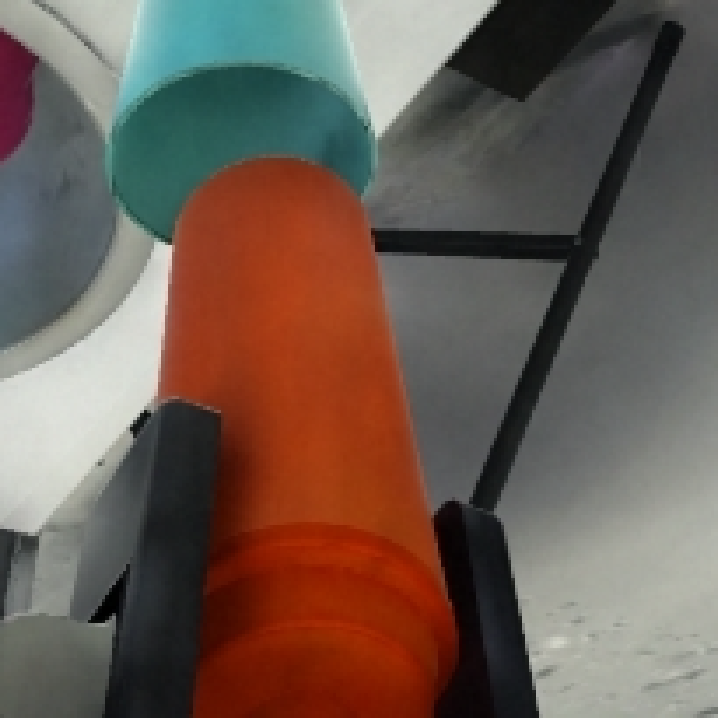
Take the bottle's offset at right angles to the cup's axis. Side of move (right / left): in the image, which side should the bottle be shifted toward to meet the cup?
Left
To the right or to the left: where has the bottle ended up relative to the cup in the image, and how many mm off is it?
To the right, 5 mm
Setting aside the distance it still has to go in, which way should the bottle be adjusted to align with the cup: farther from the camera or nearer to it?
Nearer
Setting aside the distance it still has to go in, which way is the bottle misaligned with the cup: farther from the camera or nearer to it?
Farther
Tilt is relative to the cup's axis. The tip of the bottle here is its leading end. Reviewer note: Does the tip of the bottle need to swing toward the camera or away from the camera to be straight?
The tip needs to swing 16° toward the camera.
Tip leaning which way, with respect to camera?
Away from the camera.
